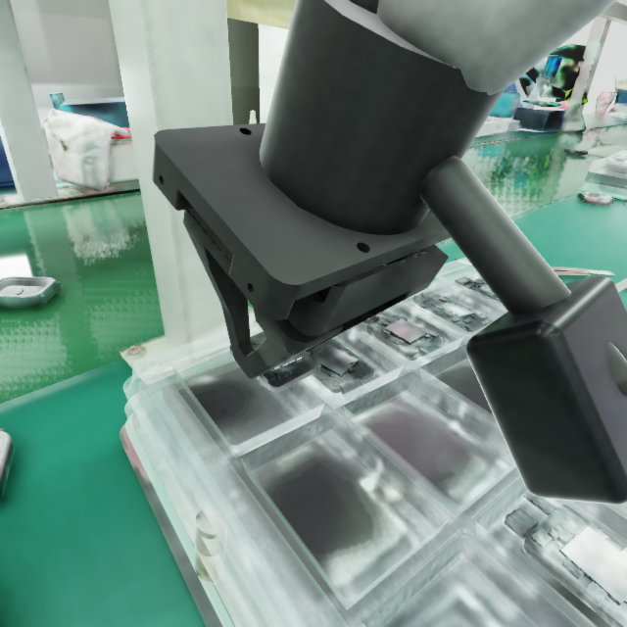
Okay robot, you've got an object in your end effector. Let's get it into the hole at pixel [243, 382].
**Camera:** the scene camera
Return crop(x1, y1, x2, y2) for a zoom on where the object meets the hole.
crop(120, 180, 460, 520)
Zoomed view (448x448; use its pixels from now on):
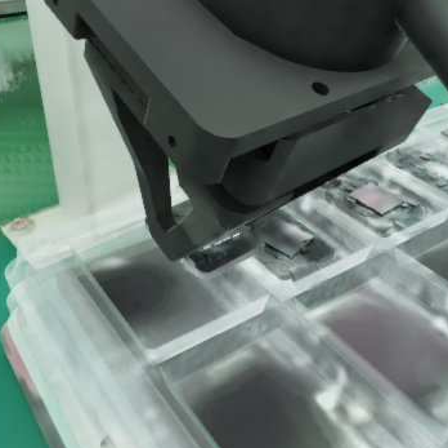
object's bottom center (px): (203, 237)
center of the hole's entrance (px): (163, 266)
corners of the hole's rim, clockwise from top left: (67, 241), (175, 206), (269, 293), (147, 351)
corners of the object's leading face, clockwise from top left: (141, 225), (203, 199), (267, 248), (204, 282)
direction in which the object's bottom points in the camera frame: [-0.08, 0.84, 0.54]
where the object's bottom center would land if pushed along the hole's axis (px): (203, 245)

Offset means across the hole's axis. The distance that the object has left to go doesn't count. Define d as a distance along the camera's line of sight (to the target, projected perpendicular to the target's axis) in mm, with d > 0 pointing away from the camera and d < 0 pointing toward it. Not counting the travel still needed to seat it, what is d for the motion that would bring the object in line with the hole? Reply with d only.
-11.1

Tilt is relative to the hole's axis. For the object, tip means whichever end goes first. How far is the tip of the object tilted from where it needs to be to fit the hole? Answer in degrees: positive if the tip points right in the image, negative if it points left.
-1.8°

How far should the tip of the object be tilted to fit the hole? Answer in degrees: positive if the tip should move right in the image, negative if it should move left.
+1.8°

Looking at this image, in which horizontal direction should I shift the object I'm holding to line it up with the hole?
To the left.

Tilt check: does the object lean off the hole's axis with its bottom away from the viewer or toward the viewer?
away

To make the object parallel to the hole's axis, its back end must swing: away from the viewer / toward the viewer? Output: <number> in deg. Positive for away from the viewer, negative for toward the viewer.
3.4

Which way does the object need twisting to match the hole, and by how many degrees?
Clockwise, 5.9°

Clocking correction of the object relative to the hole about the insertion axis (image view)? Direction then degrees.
CW 5.9 deg
